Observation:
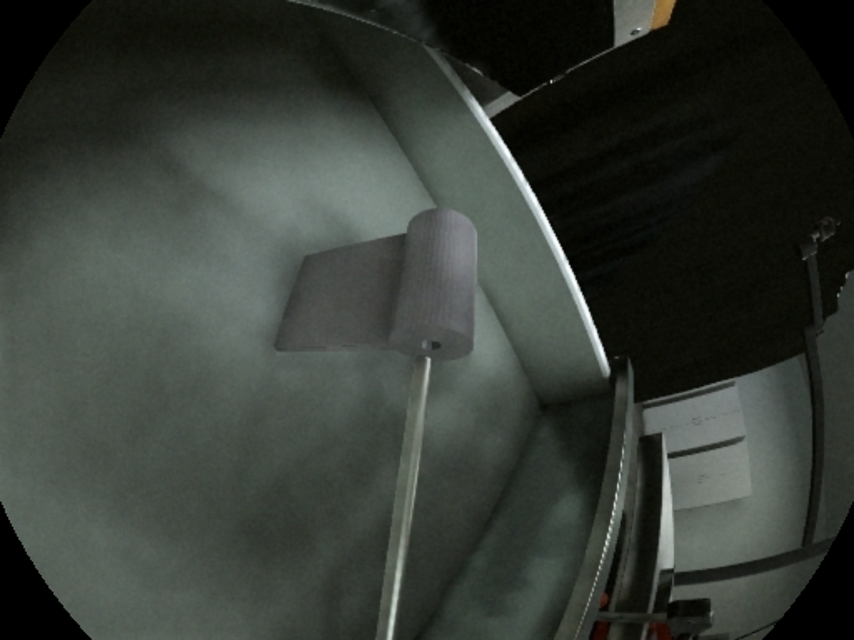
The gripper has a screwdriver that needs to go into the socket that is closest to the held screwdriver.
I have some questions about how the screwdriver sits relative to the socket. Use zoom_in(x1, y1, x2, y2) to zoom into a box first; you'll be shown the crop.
zoom_in(340, 300, 510, 470)
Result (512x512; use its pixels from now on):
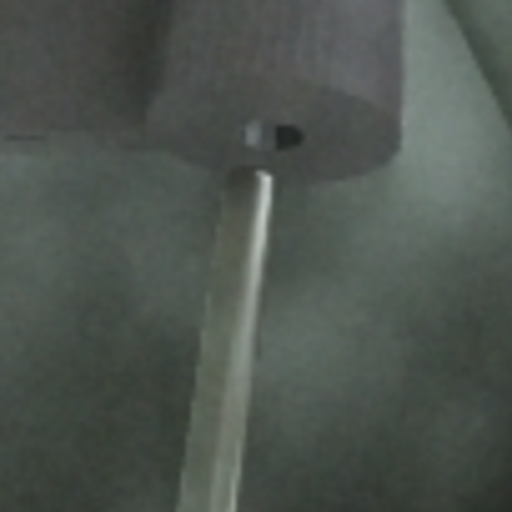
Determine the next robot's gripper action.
Shift the screwdriver 1.3 mm right and 1.6 mm closer to the camera. Then slide it straight in.
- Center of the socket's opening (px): (272,136)
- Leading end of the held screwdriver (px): (253,172)
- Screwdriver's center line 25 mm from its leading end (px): (214,465)
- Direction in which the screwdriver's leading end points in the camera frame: [0.12, -0.87, 0.48]
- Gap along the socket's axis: 2.8 mm
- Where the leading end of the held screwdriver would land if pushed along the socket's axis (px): (256,142)
